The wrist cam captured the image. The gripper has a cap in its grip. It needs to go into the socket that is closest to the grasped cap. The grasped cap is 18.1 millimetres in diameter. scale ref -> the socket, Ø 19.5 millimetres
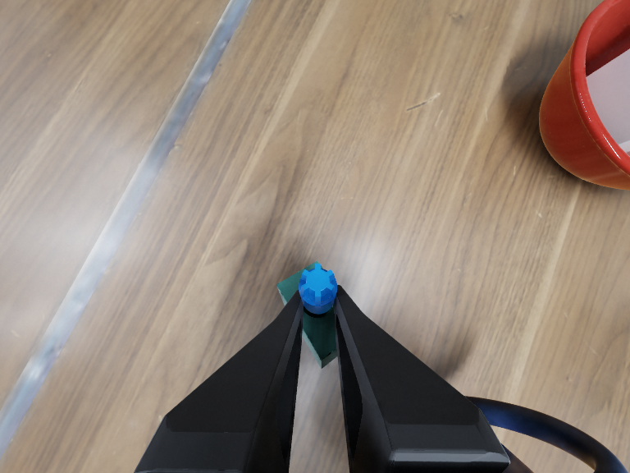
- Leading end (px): x=318, y=297
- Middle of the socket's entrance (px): x=317, y=301
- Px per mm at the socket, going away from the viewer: 1.6
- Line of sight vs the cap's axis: 14.9°
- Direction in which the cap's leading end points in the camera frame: [0.02, 0.52, 0.86]
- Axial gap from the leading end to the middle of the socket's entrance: 13 mm
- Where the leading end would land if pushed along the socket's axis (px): x=318, y=305
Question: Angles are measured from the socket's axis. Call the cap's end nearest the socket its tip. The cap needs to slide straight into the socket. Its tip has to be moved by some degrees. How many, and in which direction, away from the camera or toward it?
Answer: 6.7 degrees, toward the camera.
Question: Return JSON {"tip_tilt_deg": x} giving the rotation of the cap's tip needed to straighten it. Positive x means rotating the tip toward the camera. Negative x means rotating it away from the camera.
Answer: {"tip_tilt_deg": 6.7}
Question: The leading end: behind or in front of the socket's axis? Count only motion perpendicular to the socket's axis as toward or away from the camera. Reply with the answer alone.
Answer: In front
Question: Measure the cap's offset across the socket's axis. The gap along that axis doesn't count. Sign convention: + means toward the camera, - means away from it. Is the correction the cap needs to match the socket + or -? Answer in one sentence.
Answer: The correction is -.
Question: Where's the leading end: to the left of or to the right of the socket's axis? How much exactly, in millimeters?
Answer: Right, 1 mm
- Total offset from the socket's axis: 3 mm
